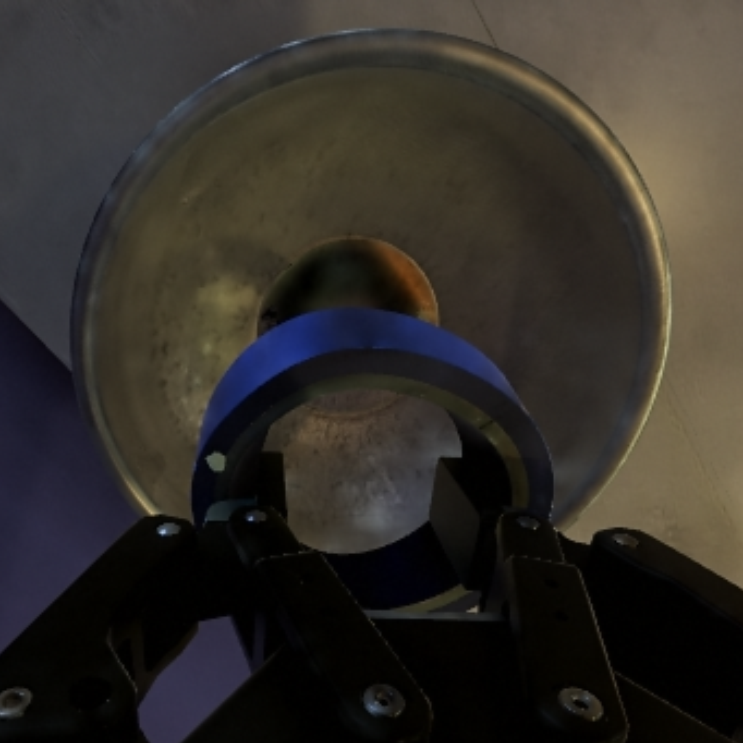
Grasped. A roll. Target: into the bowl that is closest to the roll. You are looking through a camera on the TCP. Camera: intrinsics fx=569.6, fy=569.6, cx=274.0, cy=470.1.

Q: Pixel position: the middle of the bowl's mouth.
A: (354, 391)

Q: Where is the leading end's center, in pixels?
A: (357, 464)

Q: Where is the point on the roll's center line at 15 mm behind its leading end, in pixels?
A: (360, 493)

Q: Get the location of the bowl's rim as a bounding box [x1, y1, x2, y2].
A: [85, 57, 650, 600]

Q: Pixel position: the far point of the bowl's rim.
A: (382, 599)

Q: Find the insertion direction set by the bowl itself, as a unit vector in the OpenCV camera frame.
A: [0.07, -0.49, 0.87]

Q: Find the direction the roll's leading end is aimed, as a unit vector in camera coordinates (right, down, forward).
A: [0.06, -0.56, 0.83]

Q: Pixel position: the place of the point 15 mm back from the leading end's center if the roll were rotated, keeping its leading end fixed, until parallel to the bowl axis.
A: (360, 490)

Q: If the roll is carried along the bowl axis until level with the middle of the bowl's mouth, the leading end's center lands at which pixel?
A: (351, 419)

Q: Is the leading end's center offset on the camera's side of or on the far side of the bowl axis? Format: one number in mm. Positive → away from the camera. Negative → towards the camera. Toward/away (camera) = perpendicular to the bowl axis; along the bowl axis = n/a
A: +10.0

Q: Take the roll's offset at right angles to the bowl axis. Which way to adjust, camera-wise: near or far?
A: Near.

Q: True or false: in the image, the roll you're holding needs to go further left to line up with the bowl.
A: False

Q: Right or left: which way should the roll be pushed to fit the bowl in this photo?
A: It should be pushed to the right.

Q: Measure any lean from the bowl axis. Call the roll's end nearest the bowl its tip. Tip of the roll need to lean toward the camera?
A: No

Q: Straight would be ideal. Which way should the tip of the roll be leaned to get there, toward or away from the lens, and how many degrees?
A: Away from the lens, 5°
